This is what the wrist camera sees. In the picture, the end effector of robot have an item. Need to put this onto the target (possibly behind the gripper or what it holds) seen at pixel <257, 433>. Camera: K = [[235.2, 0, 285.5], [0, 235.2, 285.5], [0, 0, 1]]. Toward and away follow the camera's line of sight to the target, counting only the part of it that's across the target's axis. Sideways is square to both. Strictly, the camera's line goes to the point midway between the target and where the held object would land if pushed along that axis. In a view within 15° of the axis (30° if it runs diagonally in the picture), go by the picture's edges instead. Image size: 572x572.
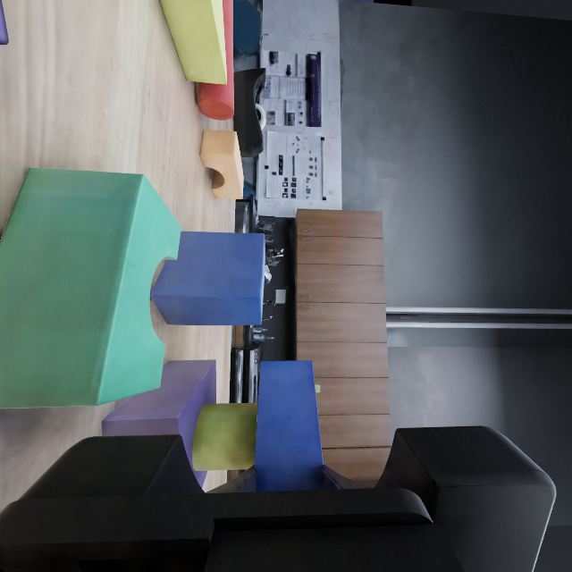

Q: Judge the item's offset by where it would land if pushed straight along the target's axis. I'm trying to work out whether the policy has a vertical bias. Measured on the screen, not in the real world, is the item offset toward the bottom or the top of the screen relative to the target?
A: Bottom

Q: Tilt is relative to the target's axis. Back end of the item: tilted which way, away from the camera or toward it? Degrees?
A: Toward the camera, 3°

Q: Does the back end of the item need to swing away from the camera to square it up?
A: Yes
